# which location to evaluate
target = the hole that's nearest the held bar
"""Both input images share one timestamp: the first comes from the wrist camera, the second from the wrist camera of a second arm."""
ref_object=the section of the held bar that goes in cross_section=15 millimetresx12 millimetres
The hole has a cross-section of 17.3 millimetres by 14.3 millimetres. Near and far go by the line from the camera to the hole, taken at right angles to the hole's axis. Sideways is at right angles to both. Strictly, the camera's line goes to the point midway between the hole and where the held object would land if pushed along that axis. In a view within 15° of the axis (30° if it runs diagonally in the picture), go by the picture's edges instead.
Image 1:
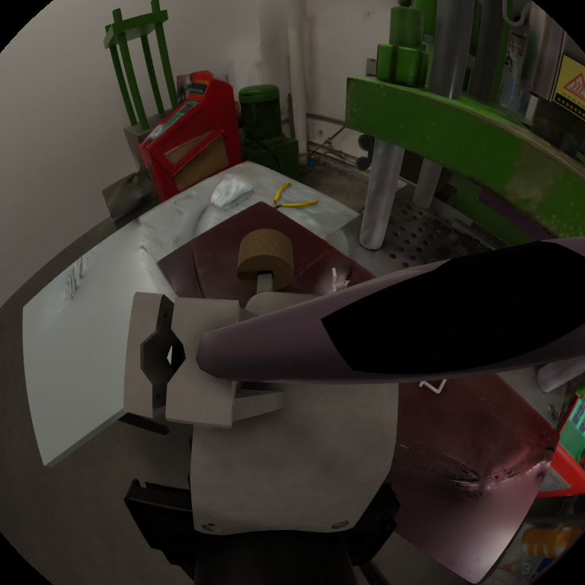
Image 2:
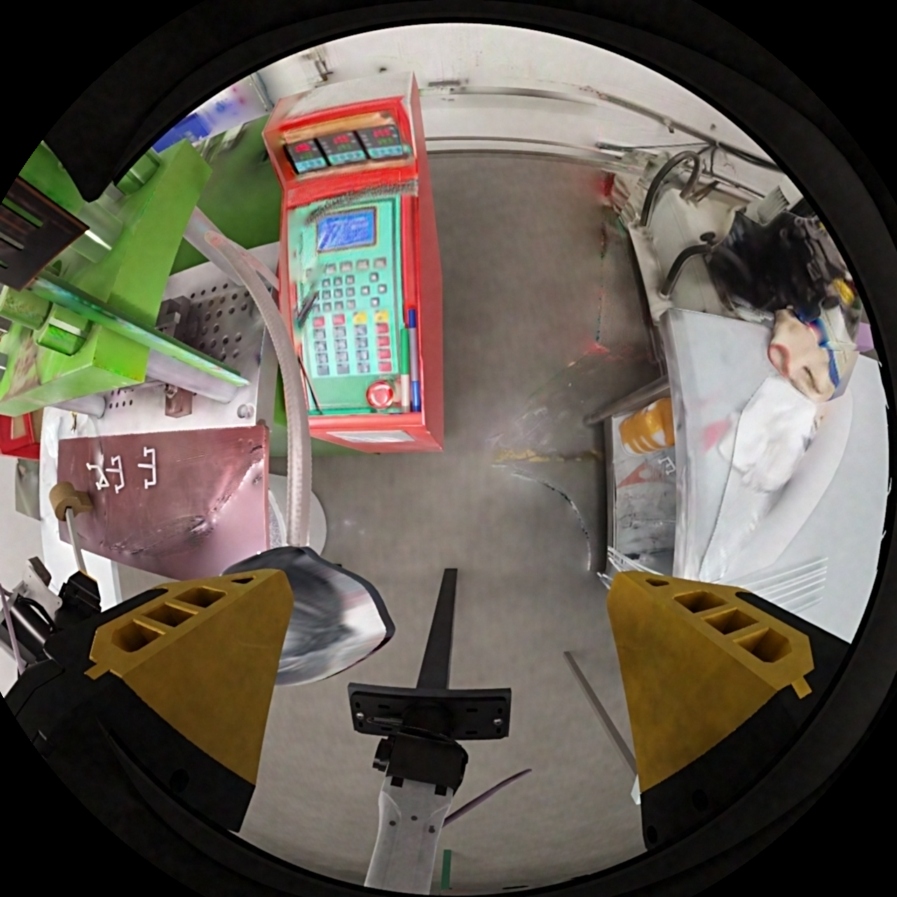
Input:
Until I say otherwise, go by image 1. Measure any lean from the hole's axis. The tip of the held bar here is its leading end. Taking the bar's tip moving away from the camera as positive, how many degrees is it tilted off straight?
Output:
14°
